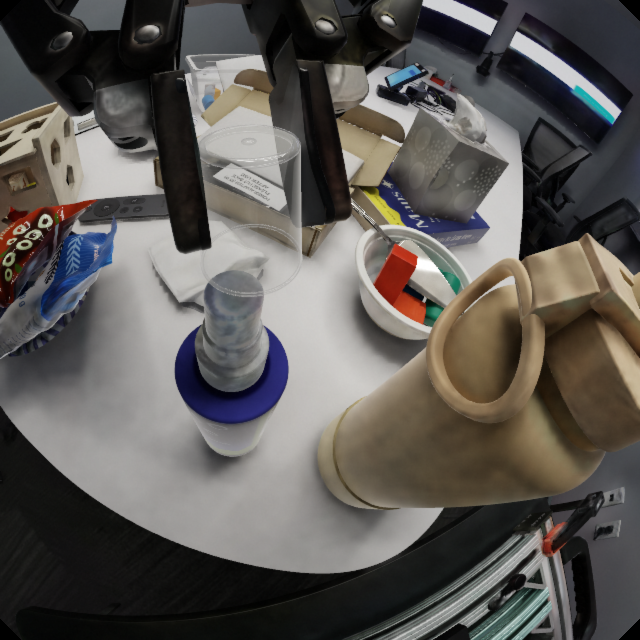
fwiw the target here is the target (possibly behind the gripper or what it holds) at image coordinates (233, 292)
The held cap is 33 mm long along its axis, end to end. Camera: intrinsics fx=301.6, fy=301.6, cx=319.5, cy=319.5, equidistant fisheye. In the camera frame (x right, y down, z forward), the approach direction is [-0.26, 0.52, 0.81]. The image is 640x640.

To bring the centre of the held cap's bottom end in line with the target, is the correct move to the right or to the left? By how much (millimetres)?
left, 4.0 mm

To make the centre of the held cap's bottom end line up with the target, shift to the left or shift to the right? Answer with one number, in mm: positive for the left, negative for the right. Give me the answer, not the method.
+4.0

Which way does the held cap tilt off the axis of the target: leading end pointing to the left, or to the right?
right

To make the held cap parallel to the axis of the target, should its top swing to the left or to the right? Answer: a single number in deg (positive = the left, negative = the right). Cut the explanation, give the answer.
-7

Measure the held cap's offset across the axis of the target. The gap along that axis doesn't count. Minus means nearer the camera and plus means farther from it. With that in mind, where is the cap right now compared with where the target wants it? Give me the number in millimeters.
+4.6 mm

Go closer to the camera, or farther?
Closer.

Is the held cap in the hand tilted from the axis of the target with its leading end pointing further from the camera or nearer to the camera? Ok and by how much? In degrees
nearer, 3°

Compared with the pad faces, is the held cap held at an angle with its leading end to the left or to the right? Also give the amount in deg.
0°
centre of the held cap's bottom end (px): (251, 257)
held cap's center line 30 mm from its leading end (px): (248, 153)
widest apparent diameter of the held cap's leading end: 102 px
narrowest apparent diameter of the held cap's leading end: 71 px
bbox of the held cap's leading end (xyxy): [200, 225, 302, 297]
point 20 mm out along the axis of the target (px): (236, 241)
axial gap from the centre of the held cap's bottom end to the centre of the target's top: 10.0 mm
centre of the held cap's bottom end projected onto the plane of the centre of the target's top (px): (248, 280)
